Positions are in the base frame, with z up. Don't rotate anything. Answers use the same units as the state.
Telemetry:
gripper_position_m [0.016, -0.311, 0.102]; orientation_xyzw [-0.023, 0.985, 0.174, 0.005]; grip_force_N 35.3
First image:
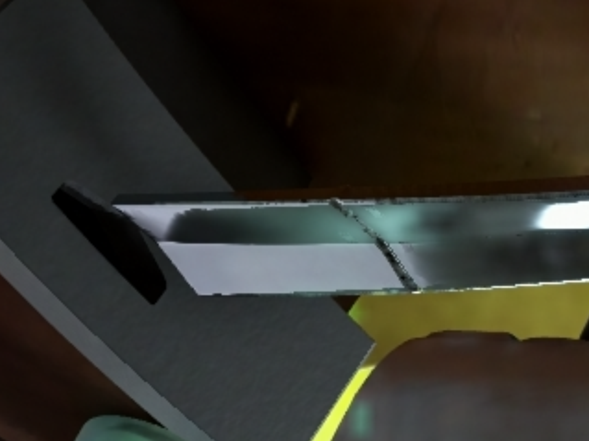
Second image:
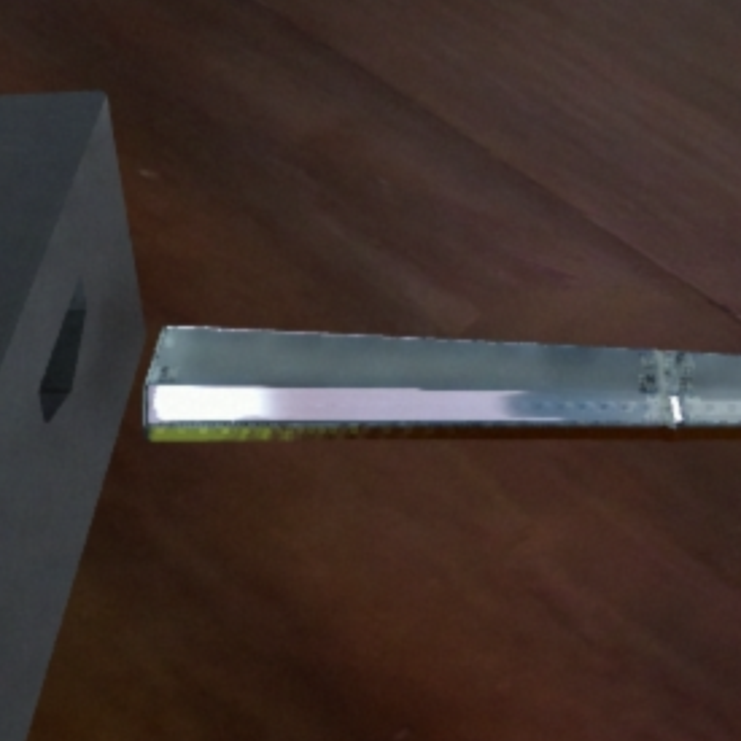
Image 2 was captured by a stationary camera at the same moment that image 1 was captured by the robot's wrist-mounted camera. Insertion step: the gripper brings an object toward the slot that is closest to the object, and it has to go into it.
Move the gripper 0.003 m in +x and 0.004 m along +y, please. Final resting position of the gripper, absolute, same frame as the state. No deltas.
[0.019, -0.307, 0.102]
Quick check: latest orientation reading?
[-0.023, 0.985, 0.174, 0.005]
